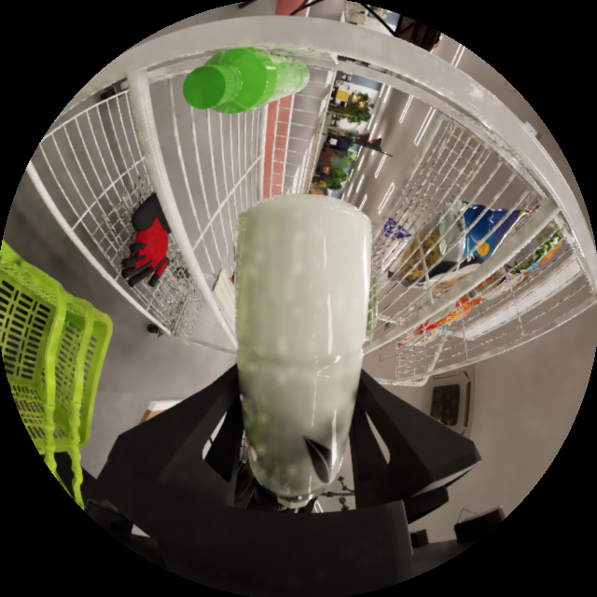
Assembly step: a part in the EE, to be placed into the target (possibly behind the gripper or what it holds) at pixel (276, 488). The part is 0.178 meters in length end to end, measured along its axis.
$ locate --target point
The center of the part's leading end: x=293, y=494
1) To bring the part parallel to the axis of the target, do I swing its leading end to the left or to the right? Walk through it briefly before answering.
Leading end at x=293, y=494
50 mm back along its center line: x=295, y=456
If it were straight, that would be at x=314, y=458
The difference has a component of 18.2 px to the left
At about 1.7 px/mm, that's 18.2 / 1.7 = 10.7 mm
Its tail end leans asin(10.7 / 50) = 12° that way, so its leading end points to the right
Answer: left

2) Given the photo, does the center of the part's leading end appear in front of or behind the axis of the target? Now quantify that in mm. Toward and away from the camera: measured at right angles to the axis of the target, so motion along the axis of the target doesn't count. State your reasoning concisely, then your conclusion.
Leading end at x=293, y=494, target at x=276, y=488
Gap along the axis ≈ 5.6 mm
Pushed straight in, it lands at x=291, y=497
Its miss has a component of 1.9 px toward the viewer
Scale that way ≈ 1.03 px/mm
Offset = 1.9 / 1.03 = 1.8 mm
Answer: in front, 1.8 mm

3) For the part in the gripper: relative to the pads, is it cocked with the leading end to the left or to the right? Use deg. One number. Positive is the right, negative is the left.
0

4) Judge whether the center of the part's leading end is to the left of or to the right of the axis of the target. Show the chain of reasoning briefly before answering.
Leading end at x=293, y=494, target at x=276, y=488
Gap along the axis ≈ 5.6 mm
Pushed straight in, it lands at x=291, y=497
Its miss has a component of 17.3 px to the right
Scale that way ≈ 1.32 px/mm
Offset = 17.3 / 1.32 = 13.1 mm
Answer: right

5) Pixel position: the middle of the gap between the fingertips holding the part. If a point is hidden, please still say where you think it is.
x=297, y=368

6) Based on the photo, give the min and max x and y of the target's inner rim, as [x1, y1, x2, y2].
[258, 474, 295, 503]

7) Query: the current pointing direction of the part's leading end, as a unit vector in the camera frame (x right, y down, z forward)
[-0.03, 0.99, 0.13]
